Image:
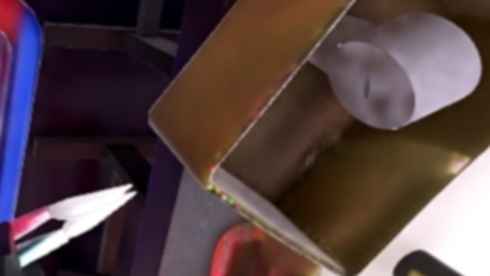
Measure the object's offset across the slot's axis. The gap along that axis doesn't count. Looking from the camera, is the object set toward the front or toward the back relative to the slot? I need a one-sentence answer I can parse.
It is set toward the back.
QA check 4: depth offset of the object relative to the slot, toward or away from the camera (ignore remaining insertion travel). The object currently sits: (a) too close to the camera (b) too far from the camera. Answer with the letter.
b
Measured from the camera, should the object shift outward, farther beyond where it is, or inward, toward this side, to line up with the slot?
Inward
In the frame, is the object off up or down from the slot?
up
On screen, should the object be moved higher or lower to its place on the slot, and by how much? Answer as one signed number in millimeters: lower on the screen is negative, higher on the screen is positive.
-2.6 mm
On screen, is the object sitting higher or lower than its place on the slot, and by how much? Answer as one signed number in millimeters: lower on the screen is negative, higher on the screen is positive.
+2.6 mm
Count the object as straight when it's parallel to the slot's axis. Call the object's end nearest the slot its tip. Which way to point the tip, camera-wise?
Away from the camera.
